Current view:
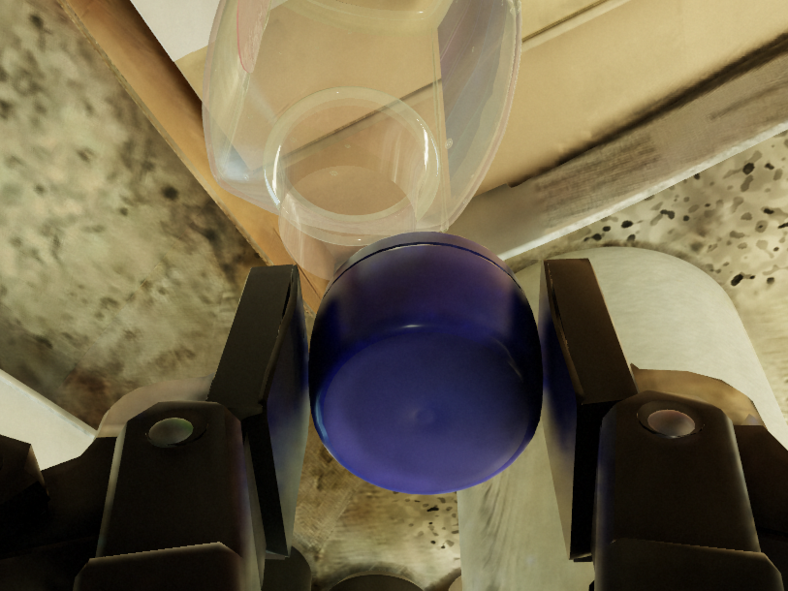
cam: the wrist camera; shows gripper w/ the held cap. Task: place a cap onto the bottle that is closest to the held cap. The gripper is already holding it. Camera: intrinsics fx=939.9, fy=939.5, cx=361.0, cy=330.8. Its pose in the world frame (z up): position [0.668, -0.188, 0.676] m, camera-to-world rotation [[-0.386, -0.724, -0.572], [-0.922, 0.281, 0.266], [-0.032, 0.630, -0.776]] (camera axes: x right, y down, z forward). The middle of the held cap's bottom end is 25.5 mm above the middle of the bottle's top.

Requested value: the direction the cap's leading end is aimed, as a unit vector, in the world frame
[-0.08, 0.03, -1.00]
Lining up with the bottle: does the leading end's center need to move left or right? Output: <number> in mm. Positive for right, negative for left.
-12
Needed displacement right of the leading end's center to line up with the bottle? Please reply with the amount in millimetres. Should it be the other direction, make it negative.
-12
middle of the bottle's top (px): [347, 227]
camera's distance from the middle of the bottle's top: 15.6 cm
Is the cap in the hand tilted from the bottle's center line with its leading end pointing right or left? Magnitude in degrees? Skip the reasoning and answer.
0.5° right
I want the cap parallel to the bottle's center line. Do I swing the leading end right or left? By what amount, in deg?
0.5° left
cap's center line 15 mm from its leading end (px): [424, 384]
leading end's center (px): [423, 320]
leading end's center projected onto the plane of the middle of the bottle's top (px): [420, 223]
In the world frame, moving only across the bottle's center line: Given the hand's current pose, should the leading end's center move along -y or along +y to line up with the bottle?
+y
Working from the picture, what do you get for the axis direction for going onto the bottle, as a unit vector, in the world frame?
[0.00, 0.00, -1.00]
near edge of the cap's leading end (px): [428, 227]
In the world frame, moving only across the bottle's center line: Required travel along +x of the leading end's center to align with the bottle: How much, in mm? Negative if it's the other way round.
4
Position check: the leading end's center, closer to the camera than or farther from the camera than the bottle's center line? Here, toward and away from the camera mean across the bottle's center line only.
closer
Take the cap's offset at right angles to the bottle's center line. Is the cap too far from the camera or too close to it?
Too close to the camera, by 1 mm.
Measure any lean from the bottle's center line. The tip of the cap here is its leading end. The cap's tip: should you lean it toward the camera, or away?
toward
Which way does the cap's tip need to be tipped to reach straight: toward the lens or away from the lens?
Toward the lens, by 5.0°.
